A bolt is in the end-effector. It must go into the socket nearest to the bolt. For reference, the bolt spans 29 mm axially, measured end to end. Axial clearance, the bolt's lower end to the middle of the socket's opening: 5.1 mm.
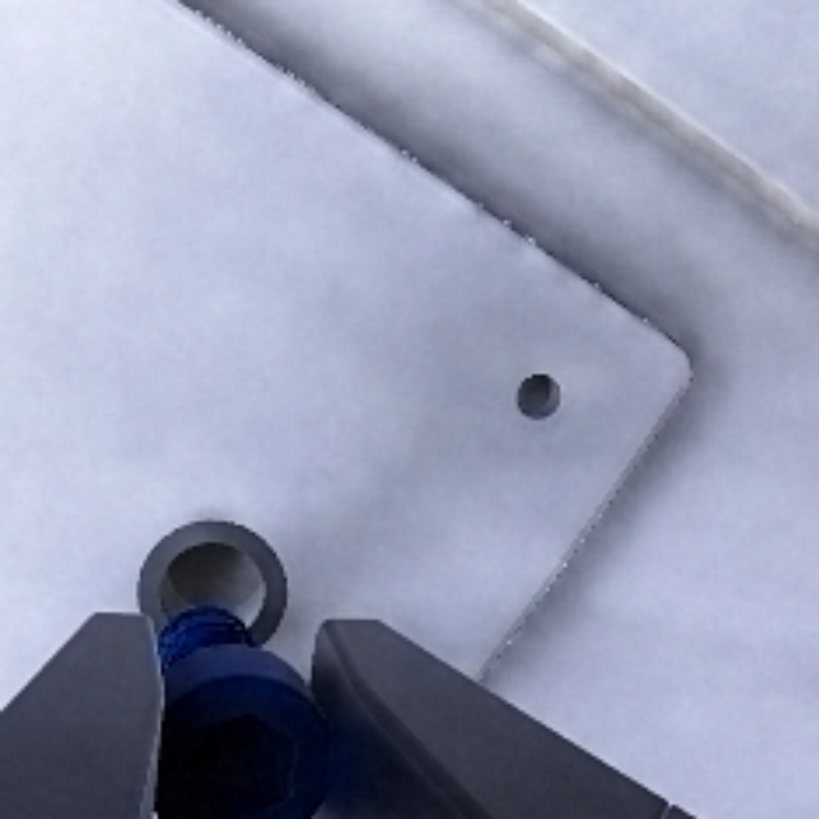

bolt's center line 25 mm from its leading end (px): [233, 749]

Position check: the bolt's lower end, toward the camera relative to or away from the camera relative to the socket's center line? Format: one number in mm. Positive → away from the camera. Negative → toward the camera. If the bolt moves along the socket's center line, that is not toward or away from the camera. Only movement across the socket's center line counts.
4

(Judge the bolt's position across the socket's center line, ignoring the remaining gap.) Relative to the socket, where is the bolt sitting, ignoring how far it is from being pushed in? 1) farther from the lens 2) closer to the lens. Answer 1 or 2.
1

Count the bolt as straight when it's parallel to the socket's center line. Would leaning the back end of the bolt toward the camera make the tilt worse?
Yes

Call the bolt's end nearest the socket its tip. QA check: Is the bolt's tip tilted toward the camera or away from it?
The tip is tilted 3° away from the camera.

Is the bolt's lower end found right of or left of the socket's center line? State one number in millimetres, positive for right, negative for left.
0

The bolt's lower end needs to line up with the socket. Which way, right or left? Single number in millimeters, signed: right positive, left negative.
0
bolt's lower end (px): [204, 652]
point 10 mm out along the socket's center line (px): [208, 626]
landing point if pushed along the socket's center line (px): [206, 634]
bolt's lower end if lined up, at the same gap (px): [210, 609]

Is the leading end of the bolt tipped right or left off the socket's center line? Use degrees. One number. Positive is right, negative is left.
-6

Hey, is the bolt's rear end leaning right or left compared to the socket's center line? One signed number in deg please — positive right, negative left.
6
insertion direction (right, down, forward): [0.11, 0.01, 0.99]
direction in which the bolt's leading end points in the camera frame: [-0.01, 0.05, 1.00]
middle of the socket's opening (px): [212, 592]
